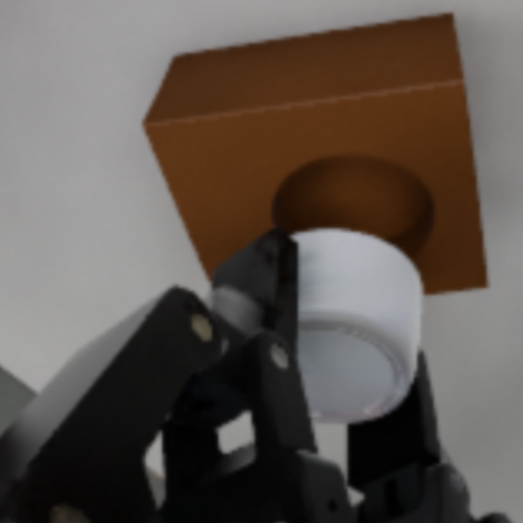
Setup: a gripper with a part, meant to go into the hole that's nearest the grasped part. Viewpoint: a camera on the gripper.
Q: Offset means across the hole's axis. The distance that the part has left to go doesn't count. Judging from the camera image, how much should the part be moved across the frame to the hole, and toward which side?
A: 4 mm toward the right
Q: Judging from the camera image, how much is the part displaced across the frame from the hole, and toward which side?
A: 4 mm toward the left
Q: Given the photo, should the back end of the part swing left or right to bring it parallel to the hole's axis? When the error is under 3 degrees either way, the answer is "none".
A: none
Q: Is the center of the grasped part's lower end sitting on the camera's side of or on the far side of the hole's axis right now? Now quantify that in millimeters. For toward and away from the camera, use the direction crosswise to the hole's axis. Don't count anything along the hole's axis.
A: 0 mm
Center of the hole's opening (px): [353, 219]
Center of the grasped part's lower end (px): [334, 292]
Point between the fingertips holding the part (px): [321, 306]
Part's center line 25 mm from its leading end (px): [325, 372]
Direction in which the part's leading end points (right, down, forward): [0.07, -0.53, 0.84]
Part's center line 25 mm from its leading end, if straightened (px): [328, 372]
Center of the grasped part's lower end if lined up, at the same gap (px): [349, 293]
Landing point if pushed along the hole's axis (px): [340, 218]
